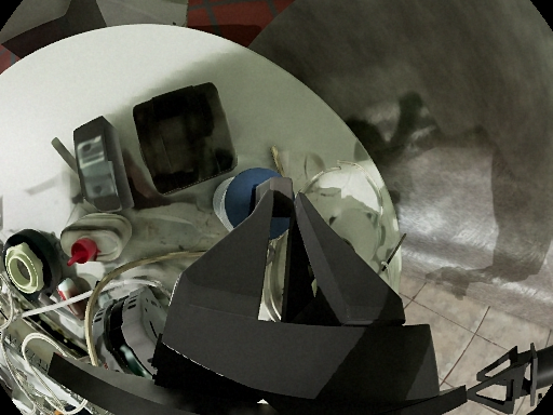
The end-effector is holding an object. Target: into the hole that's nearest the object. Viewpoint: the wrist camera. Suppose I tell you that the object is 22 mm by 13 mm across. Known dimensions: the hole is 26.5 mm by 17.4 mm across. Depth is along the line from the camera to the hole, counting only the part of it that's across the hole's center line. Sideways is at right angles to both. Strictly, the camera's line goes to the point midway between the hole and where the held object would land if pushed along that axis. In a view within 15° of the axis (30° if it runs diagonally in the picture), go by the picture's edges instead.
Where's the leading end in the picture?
(264, 201)
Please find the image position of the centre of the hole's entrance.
(262, 203)
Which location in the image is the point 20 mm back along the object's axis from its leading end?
(273, 199)
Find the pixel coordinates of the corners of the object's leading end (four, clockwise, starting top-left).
(255, 185), (273, 186), (273, 217), (254, 217)
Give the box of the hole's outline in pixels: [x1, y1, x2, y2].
[247, 183, 275, 223]
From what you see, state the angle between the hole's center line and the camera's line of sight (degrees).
19
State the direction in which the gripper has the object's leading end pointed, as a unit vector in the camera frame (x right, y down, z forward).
[-0.31, 0.05, 0.95]
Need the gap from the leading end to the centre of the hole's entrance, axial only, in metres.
0.005
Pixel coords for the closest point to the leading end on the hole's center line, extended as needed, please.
(264, 202)
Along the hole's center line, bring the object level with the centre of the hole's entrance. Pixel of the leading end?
(262, 202)
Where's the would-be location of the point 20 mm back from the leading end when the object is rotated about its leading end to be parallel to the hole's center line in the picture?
(273, 196)
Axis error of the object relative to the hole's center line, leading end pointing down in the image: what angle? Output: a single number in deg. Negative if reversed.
-4
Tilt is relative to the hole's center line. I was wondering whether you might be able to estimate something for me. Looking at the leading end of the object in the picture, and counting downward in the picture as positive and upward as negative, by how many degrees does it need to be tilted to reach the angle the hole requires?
+4°
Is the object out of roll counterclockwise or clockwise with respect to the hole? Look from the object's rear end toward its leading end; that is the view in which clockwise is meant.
counterclockwise
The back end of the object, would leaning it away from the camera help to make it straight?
Yes
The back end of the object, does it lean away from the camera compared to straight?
No
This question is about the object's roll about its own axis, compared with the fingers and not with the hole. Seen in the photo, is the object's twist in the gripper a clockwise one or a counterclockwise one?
It's a counterclockwise twist.
